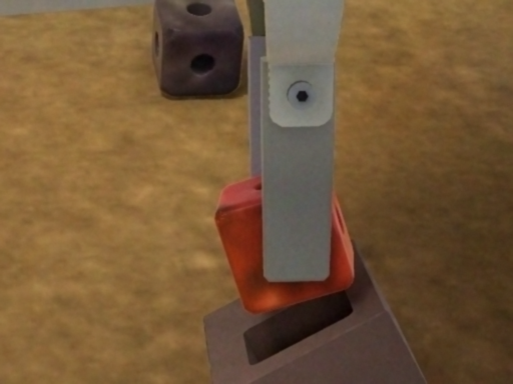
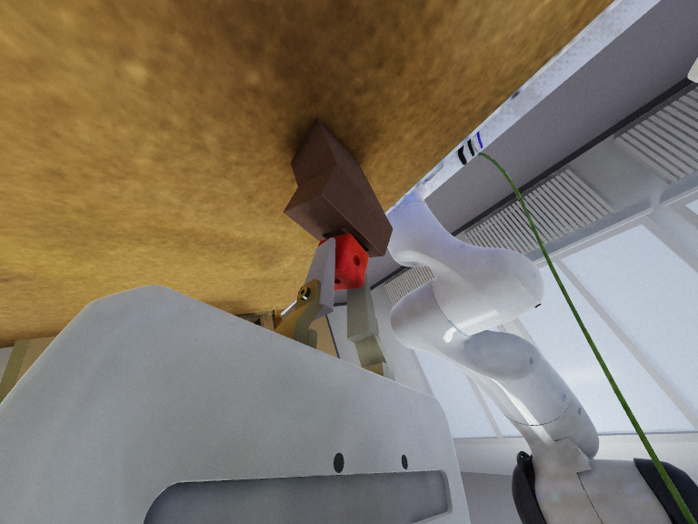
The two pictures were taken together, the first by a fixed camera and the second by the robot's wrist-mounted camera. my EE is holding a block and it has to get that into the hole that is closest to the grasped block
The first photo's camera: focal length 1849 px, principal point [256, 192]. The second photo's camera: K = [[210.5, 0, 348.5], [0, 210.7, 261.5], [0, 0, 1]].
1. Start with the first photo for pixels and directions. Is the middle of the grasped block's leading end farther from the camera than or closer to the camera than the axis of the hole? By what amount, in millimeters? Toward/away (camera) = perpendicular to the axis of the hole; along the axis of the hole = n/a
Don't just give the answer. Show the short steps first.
The first photo: leading end at [302, 287], hole at [296, 322]
The second photo: leading end at [344, 247], hole at [345, 242]
Let g be the gap along the axis, d the offset away from the first photo's camera, and s the offset to the right in the first photo
s ≈ 6.7 mm
In the first photo it looks 8.5 mm out along the axis: 0.95 g + 0.3 d = 8.5
In the second photo it looks 1.7 mm across the axis (right is positive): -0.85 d + 0.53 s = 1.7
Solving: g = 8.3 mm, d = 2.2 mm
So: 2.2 mm farther

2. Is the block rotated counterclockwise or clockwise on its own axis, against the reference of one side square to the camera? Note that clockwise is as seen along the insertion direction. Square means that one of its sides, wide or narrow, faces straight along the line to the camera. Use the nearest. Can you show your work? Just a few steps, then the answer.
Across its leading end, its midline runs from [250, 302] to [354, 272]
Square to the camera, that would run from [250, 304] to [354, 270]
So it's rolled about 7° clockwise
So: clockwise

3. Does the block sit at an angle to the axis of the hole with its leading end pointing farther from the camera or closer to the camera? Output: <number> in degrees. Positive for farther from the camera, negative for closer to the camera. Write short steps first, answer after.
Leading end at [302, 287]
10 mm back along its center line: [292, 257]
If it were straight, that would be at [287, 259]
The difference has a component of 0.1 px farther from the camera
At about 0.91 px/mm, that's 0.1 / 0.91 = 0.1 mm
Its tail end leans asin(0.1 / 10) = 1° that way, so its leading end points closer to the camera
So: -1

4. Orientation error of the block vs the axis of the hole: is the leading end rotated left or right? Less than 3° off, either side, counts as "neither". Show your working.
Leading end at [302, 287]
10 mm back along its center line: [292, 257]
If it were straight, that would be at [287, 259]
The difference has a component of 5.9 px right
At about 3.33 px/mm, that's 5.9 / 3.33 = 1.8 mm
Its tail end leans asin(1.8 / 10) = 10° that way, so its leading end points left
So: left

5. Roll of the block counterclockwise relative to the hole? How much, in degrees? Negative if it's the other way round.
-7
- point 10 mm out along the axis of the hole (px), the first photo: [281, 294]
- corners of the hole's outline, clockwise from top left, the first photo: [242, 331], [340, 280], [354, 313], [249, 367]
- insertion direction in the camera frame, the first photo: [0.46, 0.85, 0.23]
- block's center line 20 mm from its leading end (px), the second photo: [339, 266]
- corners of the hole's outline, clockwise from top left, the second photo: [320, 234], [345, 227], [370, 250], [344, 254]
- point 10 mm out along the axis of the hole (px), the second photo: [341, 251]
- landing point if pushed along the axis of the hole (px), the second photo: [348, 239]
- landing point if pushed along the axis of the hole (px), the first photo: [315, 310]

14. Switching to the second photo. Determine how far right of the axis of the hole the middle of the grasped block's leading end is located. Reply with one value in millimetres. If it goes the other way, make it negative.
1.7

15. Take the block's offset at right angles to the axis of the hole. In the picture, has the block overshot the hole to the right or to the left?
It has overshot to the right.
